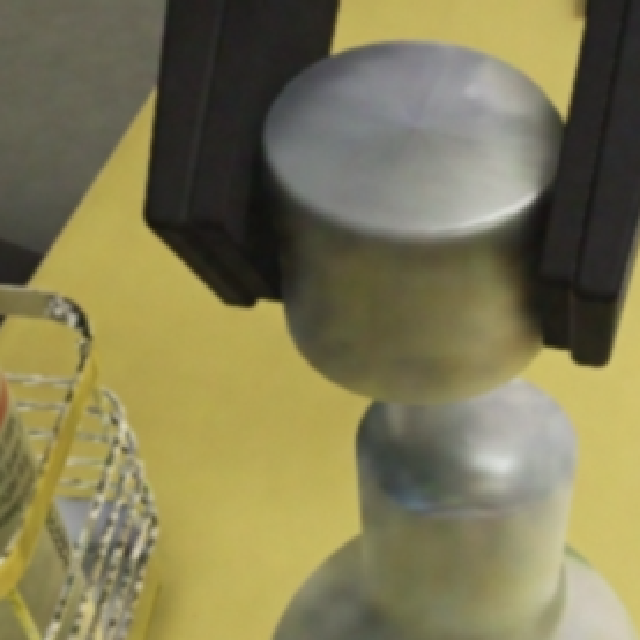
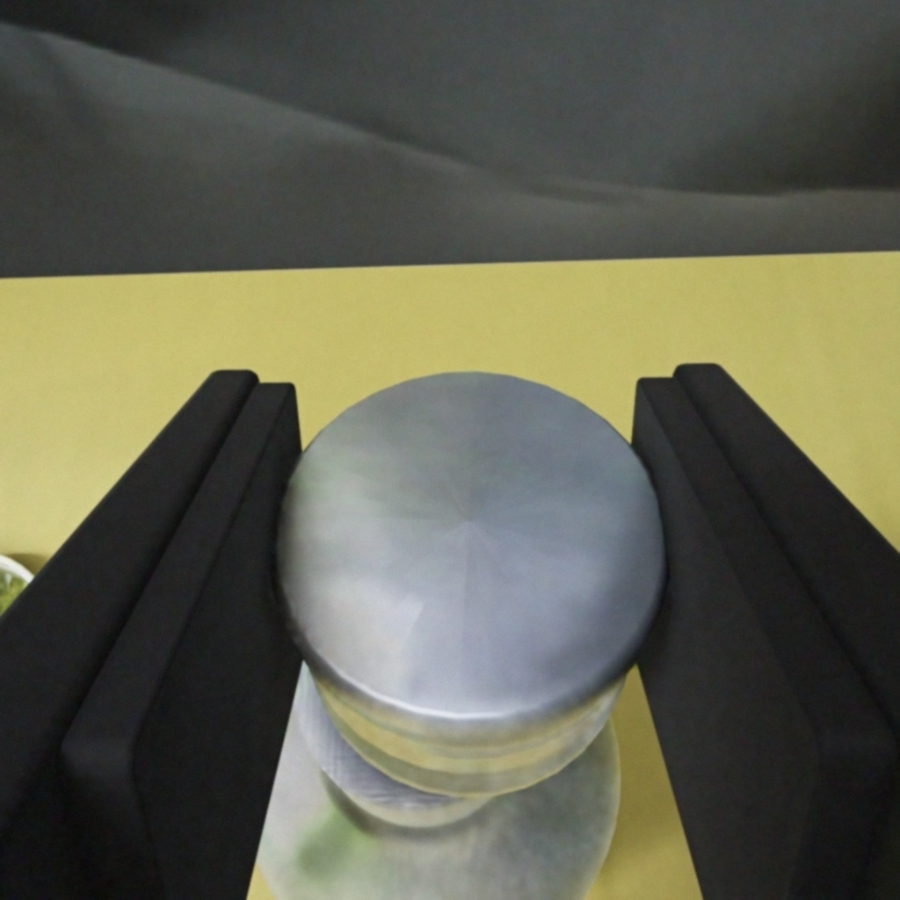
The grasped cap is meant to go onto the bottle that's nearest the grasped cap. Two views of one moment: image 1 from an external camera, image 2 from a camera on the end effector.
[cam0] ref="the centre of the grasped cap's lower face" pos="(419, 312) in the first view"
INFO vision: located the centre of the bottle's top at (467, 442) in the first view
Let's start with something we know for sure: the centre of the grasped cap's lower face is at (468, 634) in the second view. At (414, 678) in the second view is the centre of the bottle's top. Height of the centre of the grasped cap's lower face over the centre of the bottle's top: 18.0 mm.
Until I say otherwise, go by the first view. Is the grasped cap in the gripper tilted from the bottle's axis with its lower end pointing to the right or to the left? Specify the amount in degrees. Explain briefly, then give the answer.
Lower end at (419, 312)
20 mm back along its center line: (415, 150)
If it were straight, that would be at (418, 140)
The difference has a component of 2.8 px to the left
At about 10.68 px/mm, that's 2.8 / 10.68 = 0.3 mm
Its tail end leans asin(0.3 / 20) = 1° that way, so its lower end points to the right
Final answer: 1° right
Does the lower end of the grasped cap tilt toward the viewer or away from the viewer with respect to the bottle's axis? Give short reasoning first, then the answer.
If it were straight, the grasped cap would be seen about 51° from end-on
It's seen about 47° from end-on
Its tail end leans 51 - 47 = 4° toward the viewer, so its lower end points away from the viewer
Final answer: away
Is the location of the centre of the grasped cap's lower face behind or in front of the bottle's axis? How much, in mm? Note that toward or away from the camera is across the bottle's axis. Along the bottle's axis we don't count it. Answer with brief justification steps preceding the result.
The first view: lower end at (419, 312), bottle at (467, 442)
The second view: lower end at (468, 634), bottle at (414, 678)
Let g be the gap along the axis, d the offset away from the first view's camera, and s the offset to the right in the first view
s ≈ -5.7 mm
In the first view it looks 13.7 mm out along the axis: 0.71 g + 0.71 d + 0.02 s = 13.7
In the second view it looks 2.7 mm out along the axis: 0.24 g - 0.97 d + 0.01 s = 2.7
Solving: g = 17.9 mm, d = 1.6 mm
Final answer: 1.6 mm behind
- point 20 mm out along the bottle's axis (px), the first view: (472, 308)
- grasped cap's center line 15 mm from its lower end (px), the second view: (468, 565)
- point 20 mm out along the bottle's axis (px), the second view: (403, 625)
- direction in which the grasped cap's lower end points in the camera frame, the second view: [0.01, 0.54, 0.84]
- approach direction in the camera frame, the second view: [0.01, 0.47, 0.88]
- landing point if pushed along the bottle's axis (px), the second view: (467, 681)
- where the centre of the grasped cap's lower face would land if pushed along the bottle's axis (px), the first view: (420, 432)
